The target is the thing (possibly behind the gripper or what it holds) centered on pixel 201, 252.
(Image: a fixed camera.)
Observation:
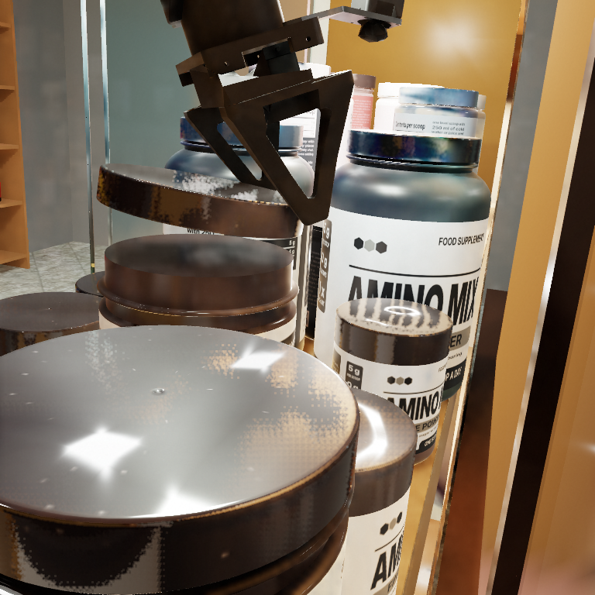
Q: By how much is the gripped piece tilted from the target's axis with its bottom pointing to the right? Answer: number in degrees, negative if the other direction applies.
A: -7.7

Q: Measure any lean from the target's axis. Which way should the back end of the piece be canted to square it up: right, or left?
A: It should be canted left.

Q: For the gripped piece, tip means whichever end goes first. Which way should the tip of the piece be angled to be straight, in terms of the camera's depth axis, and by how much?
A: Away from the camera, 1.9°

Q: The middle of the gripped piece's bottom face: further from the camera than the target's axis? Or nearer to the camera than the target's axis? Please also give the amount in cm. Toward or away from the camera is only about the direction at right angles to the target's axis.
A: Unclear from this view: probably between 0.70 cm nearer and 0.50 cm further. I'd look again from closer, or from another side.
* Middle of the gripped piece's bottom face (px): [202, 214]
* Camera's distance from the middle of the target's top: 38.6 cm
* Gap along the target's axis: 2.37 cm
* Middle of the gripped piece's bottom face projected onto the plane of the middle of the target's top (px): [201, 252]
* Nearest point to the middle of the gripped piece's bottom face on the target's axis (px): [202, 214]
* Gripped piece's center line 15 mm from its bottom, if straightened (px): [202, 189]
